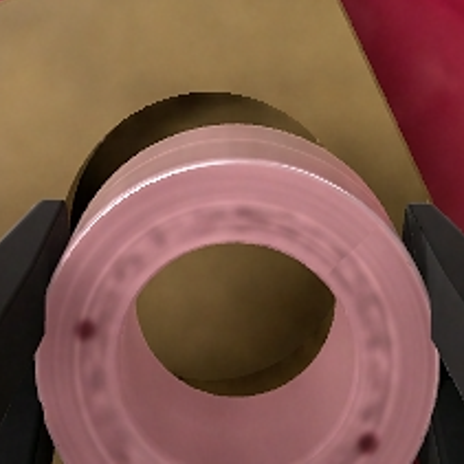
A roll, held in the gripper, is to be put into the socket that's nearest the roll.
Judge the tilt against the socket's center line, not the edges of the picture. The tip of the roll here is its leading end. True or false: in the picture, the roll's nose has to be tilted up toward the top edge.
False
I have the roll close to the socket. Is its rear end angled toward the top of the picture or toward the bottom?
Bottom
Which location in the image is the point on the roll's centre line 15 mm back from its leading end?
(236, 355)
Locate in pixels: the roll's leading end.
(235, 295)
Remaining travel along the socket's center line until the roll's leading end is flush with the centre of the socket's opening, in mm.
Hard to tell from nearly end-on: about 6 to 20 mm. A side view would settle it.
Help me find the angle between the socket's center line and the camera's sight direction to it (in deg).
12°
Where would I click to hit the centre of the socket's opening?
(209, 246)
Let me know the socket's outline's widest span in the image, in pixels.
314 px
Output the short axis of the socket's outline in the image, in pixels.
302 px
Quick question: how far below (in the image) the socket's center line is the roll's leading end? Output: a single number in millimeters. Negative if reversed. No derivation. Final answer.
2.1
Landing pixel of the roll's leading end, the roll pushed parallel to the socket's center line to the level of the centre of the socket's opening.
(232, 261)
